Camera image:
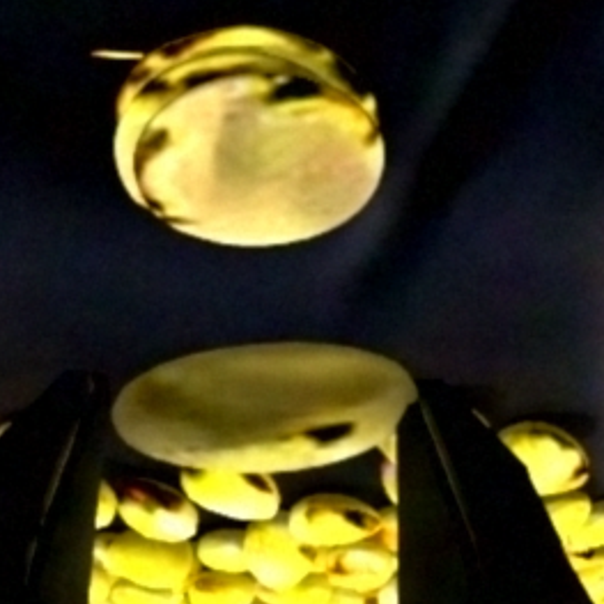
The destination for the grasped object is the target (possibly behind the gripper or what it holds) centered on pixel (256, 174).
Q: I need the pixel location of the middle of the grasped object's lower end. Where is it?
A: (264, 400)

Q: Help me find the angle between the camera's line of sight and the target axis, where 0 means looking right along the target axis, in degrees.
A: 48

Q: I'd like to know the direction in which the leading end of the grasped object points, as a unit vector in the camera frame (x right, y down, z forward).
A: [-0.06, -0.80, 0.60]

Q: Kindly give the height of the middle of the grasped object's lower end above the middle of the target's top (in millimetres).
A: 33

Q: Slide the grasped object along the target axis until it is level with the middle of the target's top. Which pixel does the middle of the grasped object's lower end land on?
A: (259, 172)

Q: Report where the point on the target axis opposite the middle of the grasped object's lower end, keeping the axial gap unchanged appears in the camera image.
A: (260, 402)

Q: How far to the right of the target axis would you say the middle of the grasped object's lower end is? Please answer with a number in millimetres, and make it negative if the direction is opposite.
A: 0

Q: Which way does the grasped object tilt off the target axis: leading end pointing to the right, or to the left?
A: Left

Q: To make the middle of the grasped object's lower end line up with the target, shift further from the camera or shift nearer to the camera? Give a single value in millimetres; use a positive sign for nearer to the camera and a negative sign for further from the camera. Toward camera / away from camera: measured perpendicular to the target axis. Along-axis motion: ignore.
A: 0

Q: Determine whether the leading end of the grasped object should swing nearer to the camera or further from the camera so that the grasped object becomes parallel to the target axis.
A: Further
